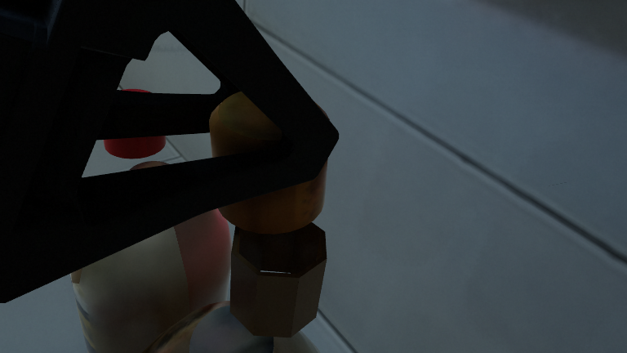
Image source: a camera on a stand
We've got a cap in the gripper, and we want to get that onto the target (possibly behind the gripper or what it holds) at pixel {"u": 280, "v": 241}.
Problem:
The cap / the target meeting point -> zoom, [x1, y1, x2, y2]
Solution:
[130, 83, 400, 353]
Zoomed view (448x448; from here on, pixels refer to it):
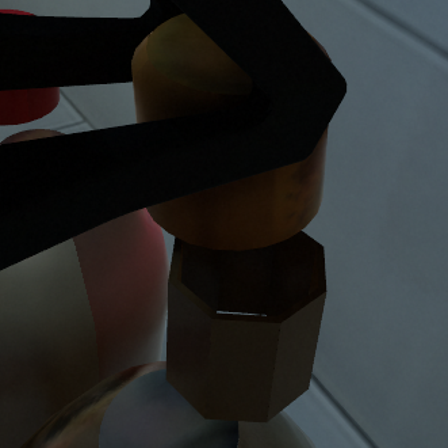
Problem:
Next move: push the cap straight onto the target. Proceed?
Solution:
Not yet. Swing the cap's top 2.4° to the right, pivoting on its leading end. Move the cap 4.0 mm to the right and 15.5 mm toward the viewer. Then slide it straight on.
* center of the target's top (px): [249, 263]
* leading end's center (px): [233, 186]
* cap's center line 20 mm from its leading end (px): [235, 95]
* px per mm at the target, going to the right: 5.8
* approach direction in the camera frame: [-0.11, 0.80, 0.58]
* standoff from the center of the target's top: 4.1 mm
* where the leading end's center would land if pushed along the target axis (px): [232, 203]
